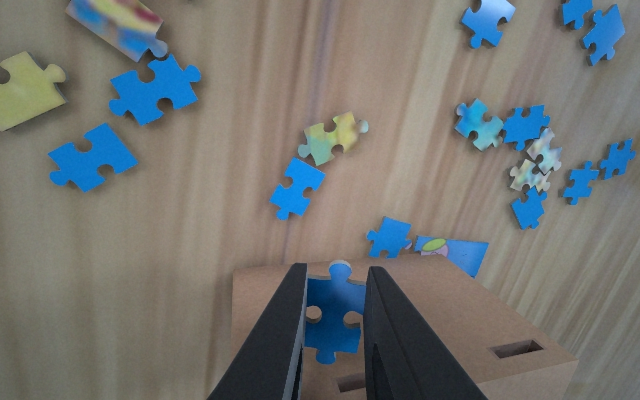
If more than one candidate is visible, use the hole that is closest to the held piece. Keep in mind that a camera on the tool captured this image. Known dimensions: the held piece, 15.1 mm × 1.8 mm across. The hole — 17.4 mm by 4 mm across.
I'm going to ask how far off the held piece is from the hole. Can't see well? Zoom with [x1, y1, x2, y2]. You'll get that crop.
[210, 160, 450, 400]
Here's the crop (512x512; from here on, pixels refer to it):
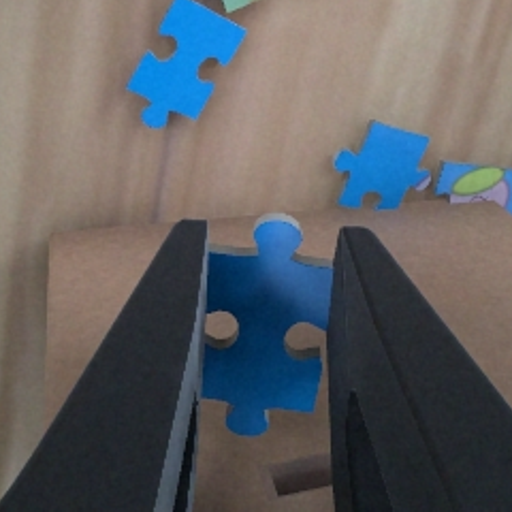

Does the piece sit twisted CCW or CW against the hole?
It sits twisted 18° CW.

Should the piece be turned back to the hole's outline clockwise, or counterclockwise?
counterclockwise

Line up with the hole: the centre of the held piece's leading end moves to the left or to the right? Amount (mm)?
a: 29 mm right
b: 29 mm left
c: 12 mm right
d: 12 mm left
c

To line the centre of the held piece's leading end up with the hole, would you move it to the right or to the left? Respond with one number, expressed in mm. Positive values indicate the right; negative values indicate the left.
12

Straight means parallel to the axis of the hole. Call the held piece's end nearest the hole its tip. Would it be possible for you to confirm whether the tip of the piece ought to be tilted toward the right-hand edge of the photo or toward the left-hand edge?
It ought to be tilted toward the right-hand edge.

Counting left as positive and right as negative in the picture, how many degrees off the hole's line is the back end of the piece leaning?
-3°

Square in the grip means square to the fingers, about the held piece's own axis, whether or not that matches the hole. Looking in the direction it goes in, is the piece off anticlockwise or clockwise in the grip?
clockwise

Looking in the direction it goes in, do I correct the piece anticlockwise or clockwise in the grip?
anticlockwise

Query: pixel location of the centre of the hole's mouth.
(338,467)

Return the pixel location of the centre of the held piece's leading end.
(244,430)

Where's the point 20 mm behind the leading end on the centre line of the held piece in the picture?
(267,294)

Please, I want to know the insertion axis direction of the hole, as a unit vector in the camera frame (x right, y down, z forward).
[-0.06, 0.95, 0.32]

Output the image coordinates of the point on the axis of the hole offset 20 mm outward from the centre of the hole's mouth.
(359,337)

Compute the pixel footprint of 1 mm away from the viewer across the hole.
7.1

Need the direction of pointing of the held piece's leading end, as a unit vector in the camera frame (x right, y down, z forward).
[-0.12, 0.94, 0.32]

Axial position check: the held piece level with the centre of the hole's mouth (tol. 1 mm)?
no

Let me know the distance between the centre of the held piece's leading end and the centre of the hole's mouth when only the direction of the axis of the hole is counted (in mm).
5

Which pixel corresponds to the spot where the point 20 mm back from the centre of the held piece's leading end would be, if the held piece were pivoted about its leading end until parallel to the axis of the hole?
(257,293)

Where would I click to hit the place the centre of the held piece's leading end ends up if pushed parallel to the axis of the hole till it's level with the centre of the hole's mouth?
(242,460)

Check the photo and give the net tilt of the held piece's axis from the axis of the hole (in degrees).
3
